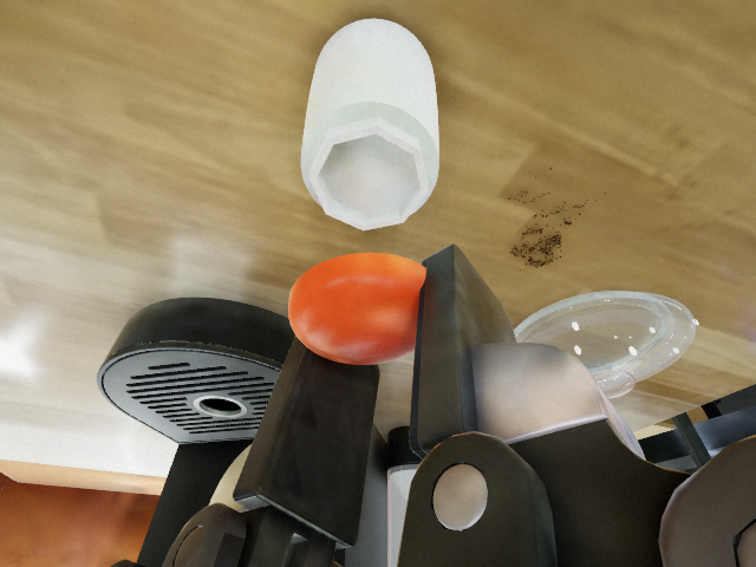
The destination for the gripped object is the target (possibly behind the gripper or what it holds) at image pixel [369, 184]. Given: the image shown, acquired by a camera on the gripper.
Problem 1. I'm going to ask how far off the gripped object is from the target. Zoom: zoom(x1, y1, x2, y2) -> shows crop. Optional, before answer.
zoom(170, 60, 580, 470)
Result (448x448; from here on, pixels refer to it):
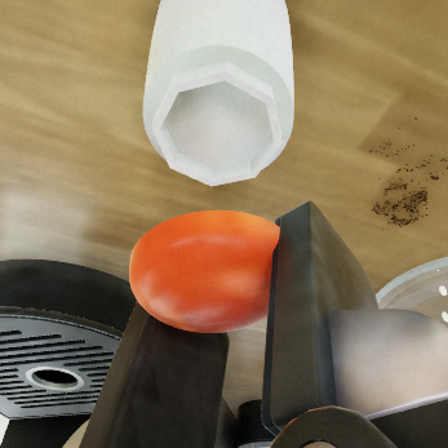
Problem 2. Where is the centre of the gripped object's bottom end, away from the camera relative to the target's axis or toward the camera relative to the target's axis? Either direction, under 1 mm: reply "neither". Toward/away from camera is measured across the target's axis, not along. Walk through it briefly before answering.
Leading end at x=214, y=264, target at x=217, y=135
Gap along the axis ≈ 18.3 mm
Pushed straight on, it lands at x=217, y=196
Its miss has a component of 60.2 px away from the camera
Scale that way ≈ 4.13 px/mm
Offset = 60.2 / 4.13 = 14.6 mm
Answer: Away
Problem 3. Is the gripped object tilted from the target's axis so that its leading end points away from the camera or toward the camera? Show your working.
If it were straight, the gripped object would be seen about 51° from end-on
It's seen about 55° from end-on
Its back end leans 55 - 51 = 4° away from the camera, so its leading end points toward the camera
Answer: Toward
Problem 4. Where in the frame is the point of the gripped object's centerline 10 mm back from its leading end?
x=217, y=314
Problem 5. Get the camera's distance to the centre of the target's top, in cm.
7.7 cm
